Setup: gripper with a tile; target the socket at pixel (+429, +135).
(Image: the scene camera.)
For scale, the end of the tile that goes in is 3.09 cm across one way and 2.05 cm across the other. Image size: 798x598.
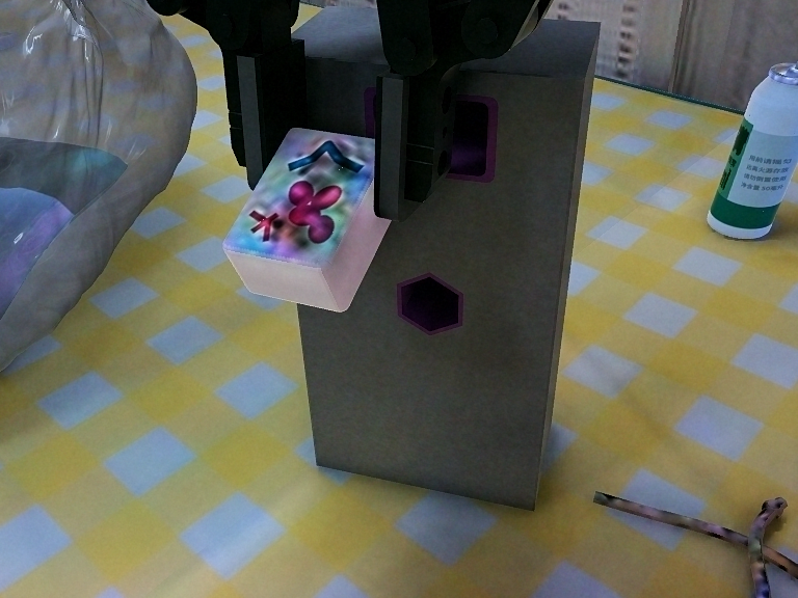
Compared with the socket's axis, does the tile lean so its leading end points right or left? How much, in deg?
Right, 7°

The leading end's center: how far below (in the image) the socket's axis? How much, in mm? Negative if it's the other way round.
5.1

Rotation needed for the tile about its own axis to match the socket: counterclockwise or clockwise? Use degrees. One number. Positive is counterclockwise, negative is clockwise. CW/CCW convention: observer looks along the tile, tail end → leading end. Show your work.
Across its leading end, its midline runs from (301, 150) to (400, 166)
Matched to the socket, that would run from (301, 148) to (400, 168)
So it's rolled about 3° counterclockwise
So: -3

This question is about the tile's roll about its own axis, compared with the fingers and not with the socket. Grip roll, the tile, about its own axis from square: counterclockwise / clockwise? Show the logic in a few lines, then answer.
Across its leading end, its midline runs from (301, 150) to (400, 166)
Square in the fingers, that would run from (301, 148) to (400, 168)
So it's rolled about 3° counterclockwise
So: Counterclockwise

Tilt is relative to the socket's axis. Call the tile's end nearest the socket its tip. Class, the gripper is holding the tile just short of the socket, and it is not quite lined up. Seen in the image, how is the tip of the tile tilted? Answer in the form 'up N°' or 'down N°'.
up 22°

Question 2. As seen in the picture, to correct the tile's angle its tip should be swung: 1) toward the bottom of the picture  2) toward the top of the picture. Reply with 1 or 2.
1

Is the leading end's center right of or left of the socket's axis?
Left

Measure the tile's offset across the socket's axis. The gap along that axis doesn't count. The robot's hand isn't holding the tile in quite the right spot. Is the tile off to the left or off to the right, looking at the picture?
It's off to the left.

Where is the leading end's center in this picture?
(349, 158)

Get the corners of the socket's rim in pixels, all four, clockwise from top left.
(372, 92), (488, 103), (485, 177), (375, 165)

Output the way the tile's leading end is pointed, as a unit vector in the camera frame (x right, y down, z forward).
[0.37, -0.80, 0.47]

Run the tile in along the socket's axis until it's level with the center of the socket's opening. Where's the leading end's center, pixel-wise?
(360, 144)
